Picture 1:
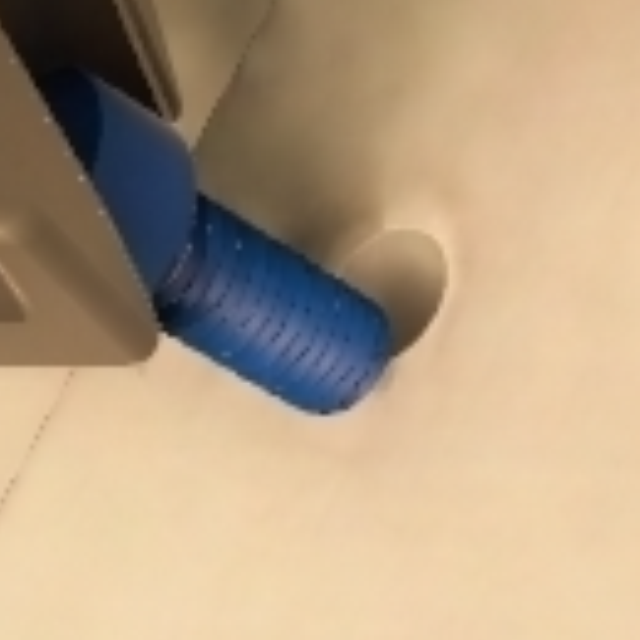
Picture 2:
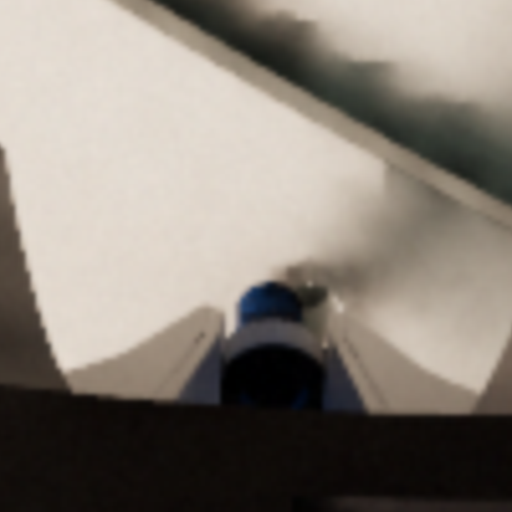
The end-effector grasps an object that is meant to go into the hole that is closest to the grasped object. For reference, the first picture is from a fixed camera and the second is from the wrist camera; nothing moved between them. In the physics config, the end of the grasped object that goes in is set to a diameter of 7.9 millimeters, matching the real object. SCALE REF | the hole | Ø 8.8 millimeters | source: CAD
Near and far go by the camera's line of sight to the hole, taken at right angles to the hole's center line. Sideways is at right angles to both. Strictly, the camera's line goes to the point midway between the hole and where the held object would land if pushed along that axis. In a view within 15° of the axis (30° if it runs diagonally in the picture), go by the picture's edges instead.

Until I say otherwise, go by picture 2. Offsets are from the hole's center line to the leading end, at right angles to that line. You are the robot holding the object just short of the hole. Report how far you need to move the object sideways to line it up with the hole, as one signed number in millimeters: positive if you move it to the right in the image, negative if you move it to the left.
+4 mm
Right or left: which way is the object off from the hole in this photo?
It's off to the left.
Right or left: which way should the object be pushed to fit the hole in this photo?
It should be pushed to the right.
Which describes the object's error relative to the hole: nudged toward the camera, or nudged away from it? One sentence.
It's nudged toward the camera.
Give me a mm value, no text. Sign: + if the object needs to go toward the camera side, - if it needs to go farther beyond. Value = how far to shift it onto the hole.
-2
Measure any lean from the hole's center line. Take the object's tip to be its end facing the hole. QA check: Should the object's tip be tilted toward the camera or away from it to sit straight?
The tip should be tilted 2° toward the camera.
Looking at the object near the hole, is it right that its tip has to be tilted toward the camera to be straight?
Yes
